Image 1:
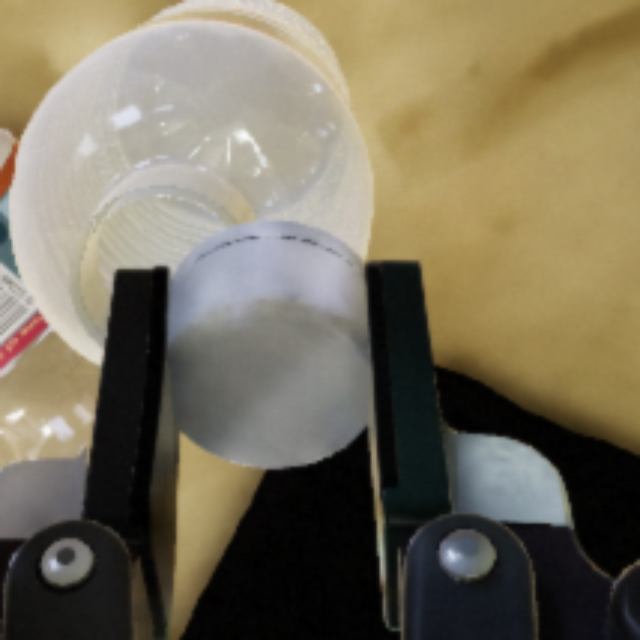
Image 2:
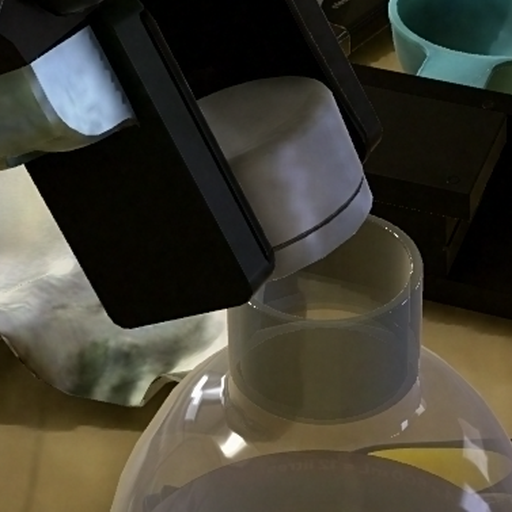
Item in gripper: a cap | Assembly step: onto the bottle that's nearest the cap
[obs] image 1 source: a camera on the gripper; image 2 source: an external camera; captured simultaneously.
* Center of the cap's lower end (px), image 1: [272, 305]
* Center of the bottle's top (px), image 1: [162, 278]
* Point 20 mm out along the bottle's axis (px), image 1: [145, 320]
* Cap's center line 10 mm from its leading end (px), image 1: [270, 358]
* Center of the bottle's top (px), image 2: [325, 263]
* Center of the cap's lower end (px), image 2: [270, 234]
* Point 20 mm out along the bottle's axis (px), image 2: [325, 133]
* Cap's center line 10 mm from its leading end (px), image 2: [241, 161]
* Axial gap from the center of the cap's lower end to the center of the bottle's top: 14.6 mm
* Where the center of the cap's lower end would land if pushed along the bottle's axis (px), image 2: [271, 330]
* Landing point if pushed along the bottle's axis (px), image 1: [274, 276]

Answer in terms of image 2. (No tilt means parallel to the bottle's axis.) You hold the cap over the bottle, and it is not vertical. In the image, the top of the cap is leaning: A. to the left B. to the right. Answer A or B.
A

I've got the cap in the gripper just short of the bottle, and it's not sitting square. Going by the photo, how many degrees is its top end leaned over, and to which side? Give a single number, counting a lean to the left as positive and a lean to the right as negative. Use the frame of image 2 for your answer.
20°

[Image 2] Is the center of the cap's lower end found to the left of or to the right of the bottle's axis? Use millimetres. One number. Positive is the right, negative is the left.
-6.8

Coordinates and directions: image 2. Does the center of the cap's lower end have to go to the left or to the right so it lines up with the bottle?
Right

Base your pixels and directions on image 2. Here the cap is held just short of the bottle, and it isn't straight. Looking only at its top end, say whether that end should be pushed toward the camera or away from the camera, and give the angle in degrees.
Toward the camera, 11°

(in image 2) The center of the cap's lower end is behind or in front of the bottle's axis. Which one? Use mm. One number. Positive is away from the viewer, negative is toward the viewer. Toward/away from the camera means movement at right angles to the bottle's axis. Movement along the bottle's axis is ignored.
-13.9
